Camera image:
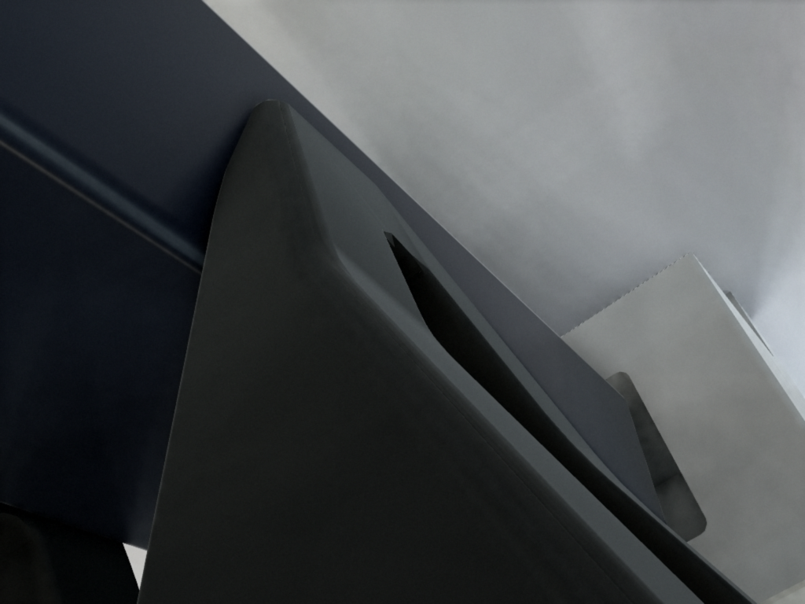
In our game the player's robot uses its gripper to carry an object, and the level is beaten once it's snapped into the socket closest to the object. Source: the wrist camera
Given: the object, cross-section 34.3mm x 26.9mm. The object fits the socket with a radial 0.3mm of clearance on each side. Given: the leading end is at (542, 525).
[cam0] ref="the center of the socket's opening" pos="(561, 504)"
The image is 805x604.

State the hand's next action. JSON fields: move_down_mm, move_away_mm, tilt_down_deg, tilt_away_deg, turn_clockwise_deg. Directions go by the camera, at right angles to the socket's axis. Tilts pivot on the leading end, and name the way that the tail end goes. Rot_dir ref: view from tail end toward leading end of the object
{"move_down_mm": -3.9, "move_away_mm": 1.8, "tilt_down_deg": 1, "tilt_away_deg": 2, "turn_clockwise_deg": -9}
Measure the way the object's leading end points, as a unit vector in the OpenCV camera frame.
[0.55, 0.43, 0.71]
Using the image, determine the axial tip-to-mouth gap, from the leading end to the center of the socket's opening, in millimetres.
4.7 mm
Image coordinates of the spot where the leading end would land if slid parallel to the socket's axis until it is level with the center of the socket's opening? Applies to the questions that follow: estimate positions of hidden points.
(557, 533)
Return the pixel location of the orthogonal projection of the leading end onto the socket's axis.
(546, 494)
